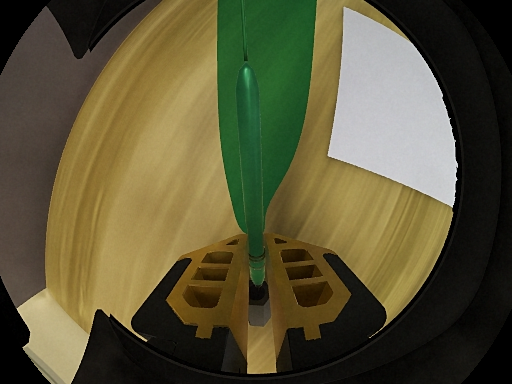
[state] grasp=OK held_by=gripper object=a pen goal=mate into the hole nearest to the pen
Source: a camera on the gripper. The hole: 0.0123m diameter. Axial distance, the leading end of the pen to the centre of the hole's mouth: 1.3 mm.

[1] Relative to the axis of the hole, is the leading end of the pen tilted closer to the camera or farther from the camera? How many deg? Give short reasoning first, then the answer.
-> Leading end at (258, 287)
50 mm back along its center line: (255, 239)
If it were straight, that would be at (255, 238)
The difference has a component of 0.7 px closer to the camera
At about 1.52 px/mm, that's 0.7 / 1.52 = 0.5 mm
Its back end leans asin(0.5 / 50) = 1° that way, so its leading end points farther from the camera
Answer: 1° farther
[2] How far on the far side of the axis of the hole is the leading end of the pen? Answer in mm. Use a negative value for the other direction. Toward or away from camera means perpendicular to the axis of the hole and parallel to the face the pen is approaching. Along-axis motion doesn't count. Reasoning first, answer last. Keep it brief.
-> Leading end at (258, 287), hole at (256, 292)
Gap along the axis ≈ 1.3 mm
Pushed straight in, it lands at (258, 288)
Its miss has a component of 4.3 px farther from the camera
Scale that way ≈ 1.27 px/mm
Offset = 4.3 / 1.27 = 3.4 mm
Answer: 3.4
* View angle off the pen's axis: 28°
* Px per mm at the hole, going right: 1.5
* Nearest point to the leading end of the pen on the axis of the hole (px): (256, 291)
